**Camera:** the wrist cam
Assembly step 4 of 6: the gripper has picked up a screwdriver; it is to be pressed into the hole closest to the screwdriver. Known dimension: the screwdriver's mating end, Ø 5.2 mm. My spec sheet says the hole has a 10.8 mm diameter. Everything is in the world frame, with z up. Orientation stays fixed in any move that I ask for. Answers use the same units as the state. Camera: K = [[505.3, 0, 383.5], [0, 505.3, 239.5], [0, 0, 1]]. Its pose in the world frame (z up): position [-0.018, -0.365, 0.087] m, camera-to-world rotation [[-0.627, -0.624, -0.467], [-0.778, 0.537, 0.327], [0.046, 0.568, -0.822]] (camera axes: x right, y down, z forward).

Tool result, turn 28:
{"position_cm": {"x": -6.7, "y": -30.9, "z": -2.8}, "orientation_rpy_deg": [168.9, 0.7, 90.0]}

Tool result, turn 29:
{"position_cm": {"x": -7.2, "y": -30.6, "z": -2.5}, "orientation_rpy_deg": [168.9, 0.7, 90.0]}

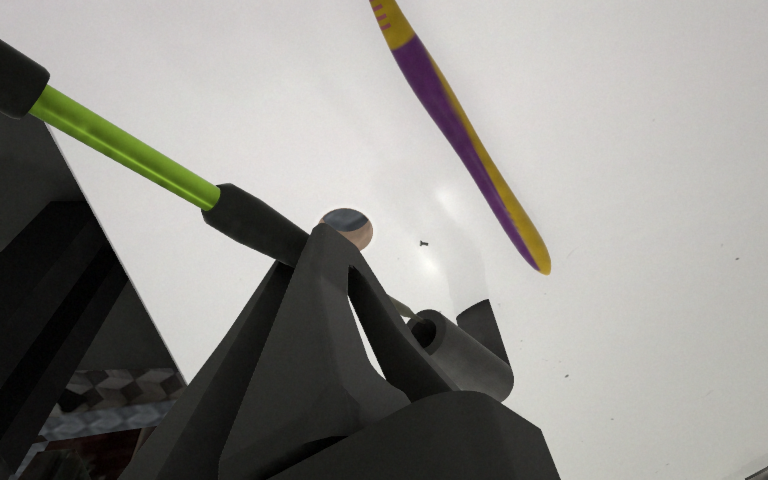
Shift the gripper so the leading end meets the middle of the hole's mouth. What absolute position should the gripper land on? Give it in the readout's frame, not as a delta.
{"x": -7.4, "y": -30.3, "z": -2.3}
